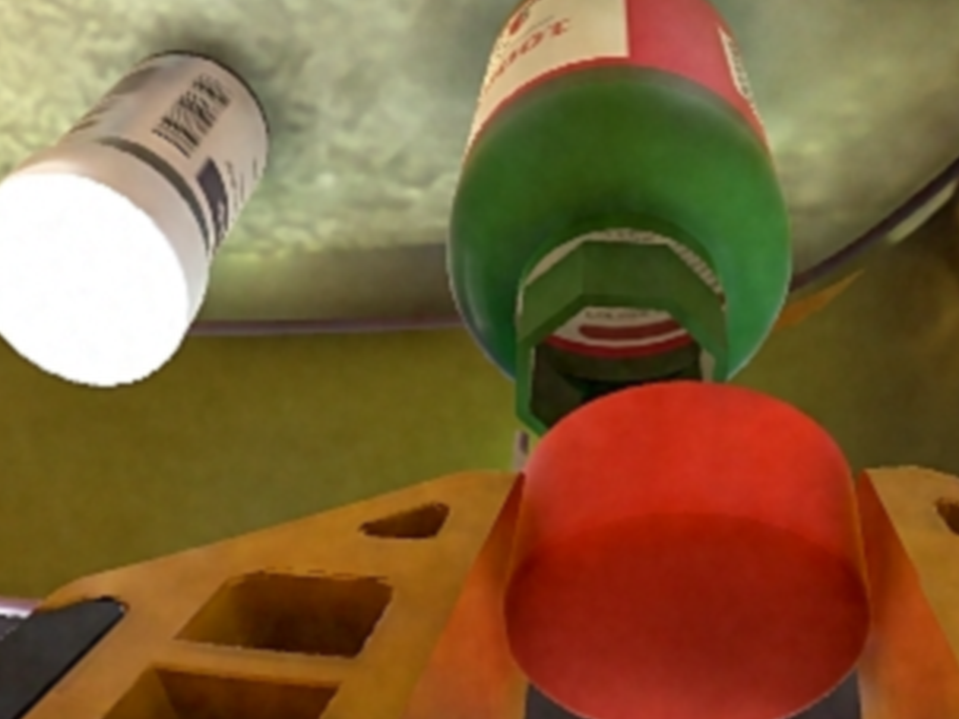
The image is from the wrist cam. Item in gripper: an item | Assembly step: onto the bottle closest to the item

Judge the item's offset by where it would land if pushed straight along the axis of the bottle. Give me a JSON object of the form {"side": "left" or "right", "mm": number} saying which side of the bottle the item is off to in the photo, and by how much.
{"side": "right", "mm": 5.4}

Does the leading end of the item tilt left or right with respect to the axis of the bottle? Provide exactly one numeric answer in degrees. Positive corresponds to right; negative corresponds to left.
3.6

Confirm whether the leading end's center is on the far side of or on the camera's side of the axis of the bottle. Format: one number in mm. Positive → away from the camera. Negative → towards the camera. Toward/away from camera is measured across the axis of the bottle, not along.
-2.9

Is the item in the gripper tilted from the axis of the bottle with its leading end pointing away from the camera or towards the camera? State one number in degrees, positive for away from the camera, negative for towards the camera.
-4.9

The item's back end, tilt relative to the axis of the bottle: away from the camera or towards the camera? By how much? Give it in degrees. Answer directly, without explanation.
4.9 deg away

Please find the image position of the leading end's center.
[686, 504]

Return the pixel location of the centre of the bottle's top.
[619, 386]

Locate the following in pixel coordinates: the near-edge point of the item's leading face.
[681, 376]

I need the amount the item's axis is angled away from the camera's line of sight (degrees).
45.4

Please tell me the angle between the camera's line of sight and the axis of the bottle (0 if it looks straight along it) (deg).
34.8

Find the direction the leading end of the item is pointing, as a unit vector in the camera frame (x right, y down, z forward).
[0.03, -0.44, 0.90]

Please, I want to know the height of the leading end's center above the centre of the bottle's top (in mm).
21.8

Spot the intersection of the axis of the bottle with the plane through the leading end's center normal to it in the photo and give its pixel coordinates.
[623, 534]

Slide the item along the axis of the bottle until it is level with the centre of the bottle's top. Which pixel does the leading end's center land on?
[673, 359]

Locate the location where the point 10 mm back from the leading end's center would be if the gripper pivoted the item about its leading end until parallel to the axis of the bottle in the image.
[694, 588]
